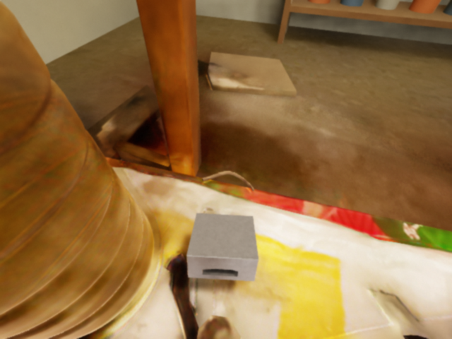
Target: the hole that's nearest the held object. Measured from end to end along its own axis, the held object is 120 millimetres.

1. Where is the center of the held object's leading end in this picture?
x=219, y=317
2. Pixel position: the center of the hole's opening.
x=220, y=272
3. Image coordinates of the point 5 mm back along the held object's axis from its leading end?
x=219, y=327
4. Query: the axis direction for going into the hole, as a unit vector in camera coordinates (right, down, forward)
[0.03, -0.47, 0.88]
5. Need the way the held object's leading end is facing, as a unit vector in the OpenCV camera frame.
[0.00, -0.10, 1.00]
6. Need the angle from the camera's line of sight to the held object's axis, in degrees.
41
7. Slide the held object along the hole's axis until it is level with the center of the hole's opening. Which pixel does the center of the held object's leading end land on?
x=221, y=271
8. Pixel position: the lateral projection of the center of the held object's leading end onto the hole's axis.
x=217, y=318
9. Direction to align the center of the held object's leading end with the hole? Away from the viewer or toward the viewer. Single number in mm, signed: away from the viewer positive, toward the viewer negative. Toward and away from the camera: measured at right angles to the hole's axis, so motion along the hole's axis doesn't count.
+0.9
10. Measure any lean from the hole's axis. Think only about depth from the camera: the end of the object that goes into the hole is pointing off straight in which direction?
Away from the camera
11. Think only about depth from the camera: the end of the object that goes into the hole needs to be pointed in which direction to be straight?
Toward the camera
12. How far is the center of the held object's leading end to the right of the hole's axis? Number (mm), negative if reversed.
+0.8
